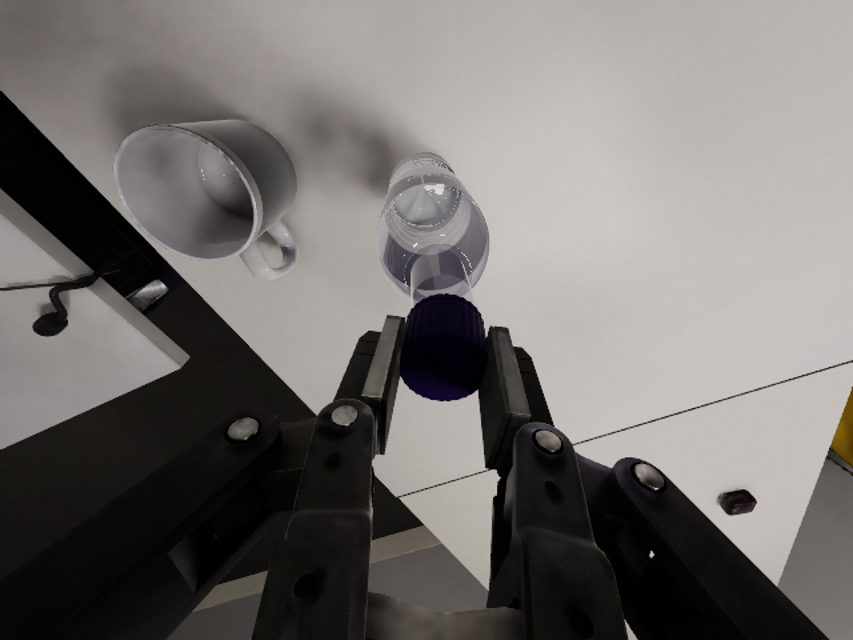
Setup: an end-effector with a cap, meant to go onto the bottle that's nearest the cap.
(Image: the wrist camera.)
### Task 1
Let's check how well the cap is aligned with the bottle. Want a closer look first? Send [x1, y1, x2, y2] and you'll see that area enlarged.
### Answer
[310, 190, 530, 410]
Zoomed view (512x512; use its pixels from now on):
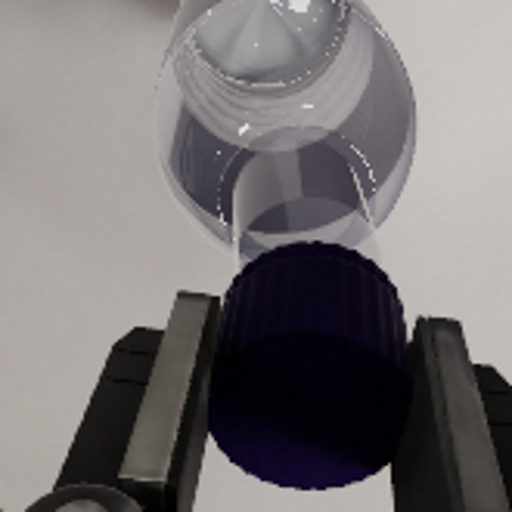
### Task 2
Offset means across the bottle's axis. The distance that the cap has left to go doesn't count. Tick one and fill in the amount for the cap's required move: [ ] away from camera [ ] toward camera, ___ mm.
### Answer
Toward camera, 6.0 mm
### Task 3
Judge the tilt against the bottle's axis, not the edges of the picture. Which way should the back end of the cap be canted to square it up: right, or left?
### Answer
It should be canted right.
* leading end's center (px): (312, 318)
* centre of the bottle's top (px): (297, 203)
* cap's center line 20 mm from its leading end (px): (309, 395)
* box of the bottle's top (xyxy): [217, 127, 376, 271]
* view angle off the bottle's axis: 26°
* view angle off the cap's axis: 34°
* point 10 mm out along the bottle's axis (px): (301, 227)
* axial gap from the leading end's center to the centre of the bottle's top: 30.8 mm
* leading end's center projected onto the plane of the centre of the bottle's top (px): (297, 231)
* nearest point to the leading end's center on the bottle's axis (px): (311, 287)
